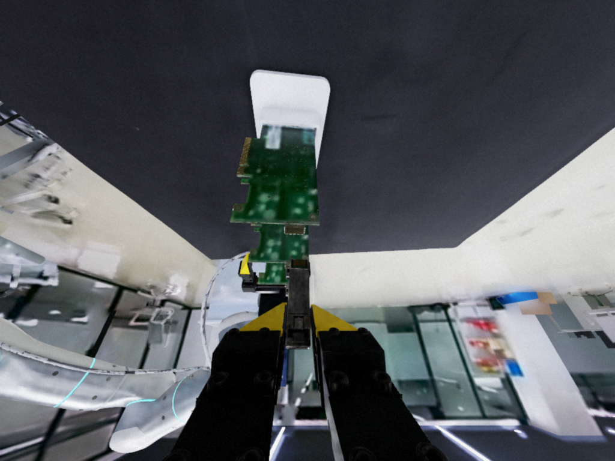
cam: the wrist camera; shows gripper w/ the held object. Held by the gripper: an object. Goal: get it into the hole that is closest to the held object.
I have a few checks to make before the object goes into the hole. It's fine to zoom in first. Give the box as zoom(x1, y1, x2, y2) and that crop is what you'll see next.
zoom(230, 220, 370, 360)
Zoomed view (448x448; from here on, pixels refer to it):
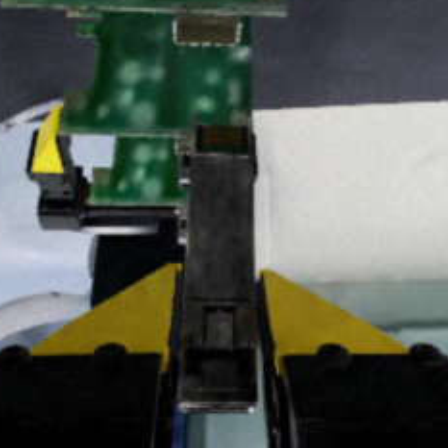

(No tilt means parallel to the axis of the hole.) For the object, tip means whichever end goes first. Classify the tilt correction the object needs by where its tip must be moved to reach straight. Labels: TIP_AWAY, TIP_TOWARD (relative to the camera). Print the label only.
TIP_TOWARD

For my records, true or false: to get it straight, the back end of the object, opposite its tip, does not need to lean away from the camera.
False

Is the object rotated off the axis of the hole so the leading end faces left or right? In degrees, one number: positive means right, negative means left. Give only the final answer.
1

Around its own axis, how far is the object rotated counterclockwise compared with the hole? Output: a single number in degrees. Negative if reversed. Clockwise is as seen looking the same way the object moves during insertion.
0

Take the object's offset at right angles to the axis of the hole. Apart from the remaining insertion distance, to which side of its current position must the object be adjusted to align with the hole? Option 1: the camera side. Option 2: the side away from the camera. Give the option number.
1

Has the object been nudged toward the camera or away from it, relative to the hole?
Away from it

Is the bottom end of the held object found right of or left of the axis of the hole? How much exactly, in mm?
3.7 mm right
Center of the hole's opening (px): [207, 33]
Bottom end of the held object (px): [222, 121]
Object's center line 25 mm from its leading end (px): [220, 229]
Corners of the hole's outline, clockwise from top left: [176, 20], [238, 23], [235, 44], [176, 42]
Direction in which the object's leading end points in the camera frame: [-0.01, -0.80, 0.60]
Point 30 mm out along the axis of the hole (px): [204, 158]
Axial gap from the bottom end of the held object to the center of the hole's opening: 17.7 mm
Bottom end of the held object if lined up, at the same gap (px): [205, 103]
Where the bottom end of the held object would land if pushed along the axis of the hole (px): [222, 54]
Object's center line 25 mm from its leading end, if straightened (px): [221, 232]
